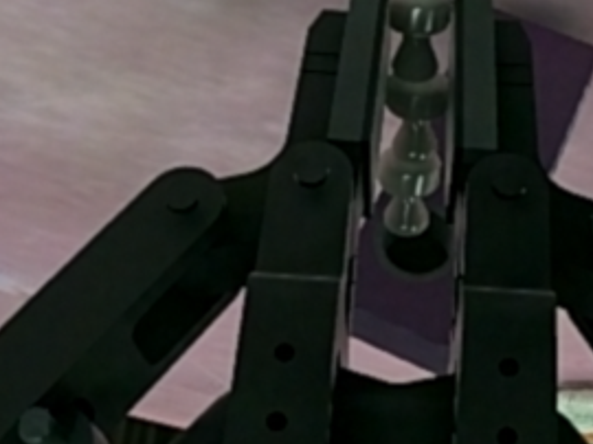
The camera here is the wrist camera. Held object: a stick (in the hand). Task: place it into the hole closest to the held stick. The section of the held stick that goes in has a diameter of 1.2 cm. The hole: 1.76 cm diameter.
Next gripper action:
Tilt the stick's rear end 31° toward the camera, pivoting on its leading end. Move the stick 2.9 mm right and 14.4 mm away from the camera. Then slide it straight in.

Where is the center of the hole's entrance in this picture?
[418, 240]

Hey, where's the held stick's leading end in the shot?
[405, 226]

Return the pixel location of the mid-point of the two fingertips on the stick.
[419, 47]

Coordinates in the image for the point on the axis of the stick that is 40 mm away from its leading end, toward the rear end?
[415, 40]

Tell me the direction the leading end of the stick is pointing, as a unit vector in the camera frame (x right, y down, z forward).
[-0.04, 0.91, 0.42]

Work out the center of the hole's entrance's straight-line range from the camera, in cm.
22.2 cm

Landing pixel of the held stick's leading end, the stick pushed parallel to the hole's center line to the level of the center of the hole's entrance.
[402, 294]
